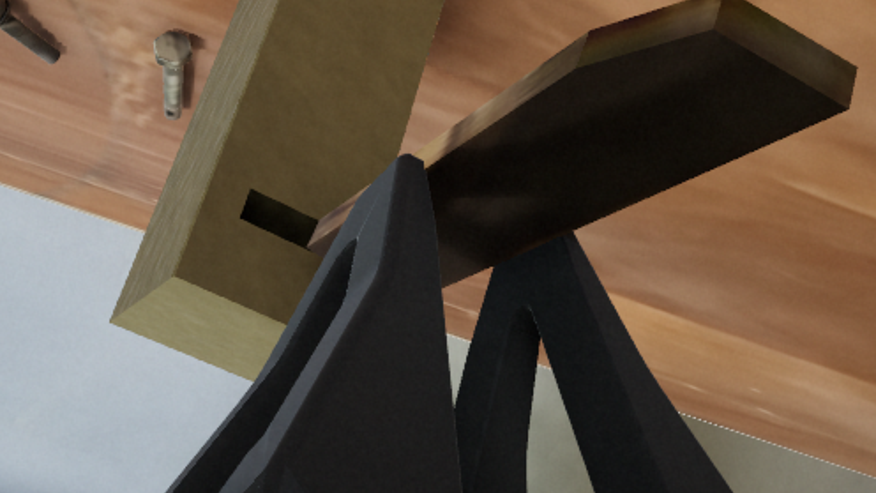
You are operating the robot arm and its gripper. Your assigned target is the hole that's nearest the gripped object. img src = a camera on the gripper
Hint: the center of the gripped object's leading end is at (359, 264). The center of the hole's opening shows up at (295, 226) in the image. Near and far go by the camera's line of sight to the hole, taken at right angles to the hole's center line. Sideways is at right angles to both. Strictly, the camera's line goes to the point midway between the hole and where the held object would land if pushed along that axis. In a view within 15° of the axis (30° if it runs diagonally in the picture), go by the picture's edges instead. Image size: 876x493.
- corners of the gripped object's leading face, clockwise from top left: (318, 220), (412, 279), (400, 307), (304, 248)
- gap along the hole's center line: 17.7 mm
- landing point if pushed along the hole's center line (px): (317, 285)
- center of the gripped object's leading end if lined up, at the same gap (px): (334, 200)

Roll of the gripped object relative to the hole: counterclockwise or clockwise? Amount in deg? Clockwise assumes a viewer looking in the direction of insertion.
clockwise, 7 degrees

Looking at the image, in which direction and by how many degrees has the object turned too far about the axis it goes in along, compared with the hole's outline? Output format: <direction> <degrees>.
clockwise 7

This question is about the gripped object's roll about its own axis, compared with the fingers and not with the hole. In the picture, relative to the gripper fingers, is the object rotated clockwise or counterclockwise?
It's rotated clockwise.

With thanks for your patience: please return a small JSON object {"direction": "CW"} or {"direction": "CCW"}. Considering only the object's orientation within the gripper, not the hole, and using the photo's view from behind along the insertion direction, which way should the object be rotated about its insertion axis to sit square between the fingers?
{"direction": "CCW"}

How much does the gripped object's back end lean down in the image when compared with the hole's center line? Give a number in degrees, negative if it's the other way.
-1
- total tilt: 1 degree
